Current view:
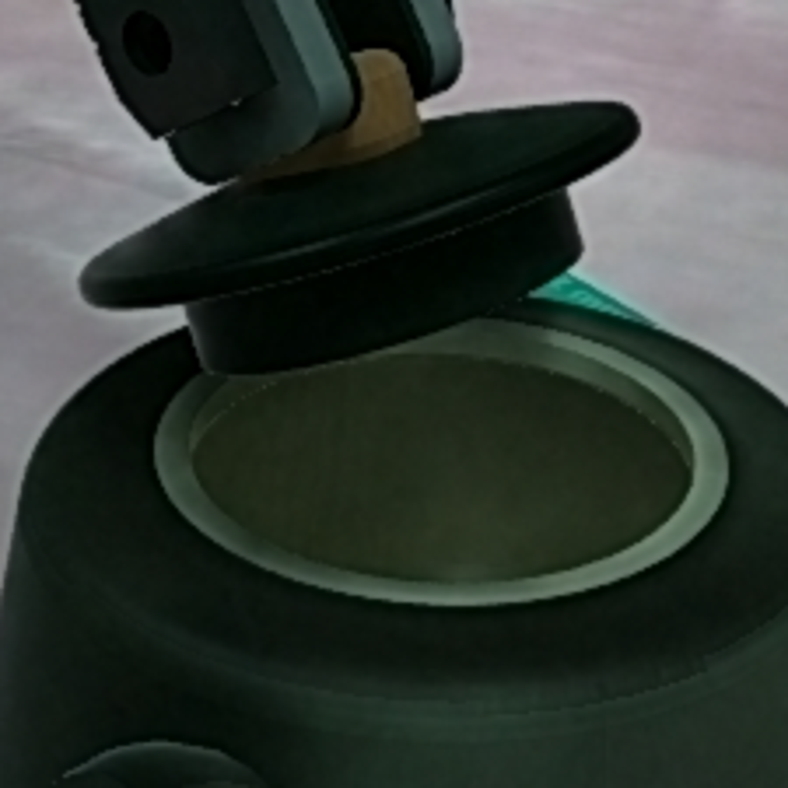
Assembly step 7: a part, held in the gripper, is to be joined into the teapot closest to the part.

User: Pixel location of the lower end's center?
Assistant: (395,304)

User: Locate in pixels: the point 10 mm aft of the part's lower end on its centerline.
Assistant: (367,215)

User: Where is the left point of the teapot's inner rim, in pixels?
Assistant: (189,430)

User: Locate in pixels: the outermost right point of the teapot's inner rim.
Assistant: (696,451)

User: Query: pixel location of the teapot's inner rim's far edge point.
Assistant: (449,326)

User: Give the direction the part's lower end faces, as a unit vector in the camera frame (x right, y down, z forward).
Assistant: [0.27, 0.95, 0.15]

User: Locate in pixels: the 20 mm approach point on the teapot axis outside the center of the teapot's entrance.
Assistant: (456,267)

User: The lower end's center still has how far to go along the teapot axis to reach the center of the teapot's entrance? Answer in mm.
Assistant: 11 mm

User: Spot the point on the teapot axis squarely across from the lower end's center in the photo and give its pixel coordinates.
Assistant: (451,344)

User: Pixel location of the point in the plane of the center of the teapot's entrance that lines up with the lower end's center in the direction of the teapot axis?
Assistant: (390,398)

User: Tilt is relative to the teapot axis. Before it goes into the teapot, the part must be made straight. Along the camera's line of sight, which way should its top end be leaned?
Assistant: Toward the camera

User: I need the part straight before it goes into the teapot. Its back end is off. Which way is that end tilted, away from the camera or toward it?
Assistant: Away from the camera.

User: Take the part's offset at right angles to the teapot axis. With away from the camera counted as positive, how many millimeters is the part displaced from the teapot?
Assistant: 9 mm

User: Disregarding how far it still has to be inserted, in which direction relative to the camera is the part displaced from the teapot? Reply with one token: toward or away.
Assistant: away

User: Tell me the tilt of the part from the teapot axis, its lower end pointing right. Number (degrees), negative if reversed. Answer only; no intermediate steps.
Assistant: 19.6

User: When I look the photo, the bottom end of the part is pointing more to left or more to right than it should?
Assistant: right

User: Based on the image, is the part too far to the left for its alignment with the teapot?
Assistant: Yes

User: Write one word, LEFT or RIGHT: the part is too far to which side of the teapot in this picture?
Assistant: LEFT

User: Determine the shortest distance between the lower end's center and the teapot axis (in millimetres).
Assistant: 10
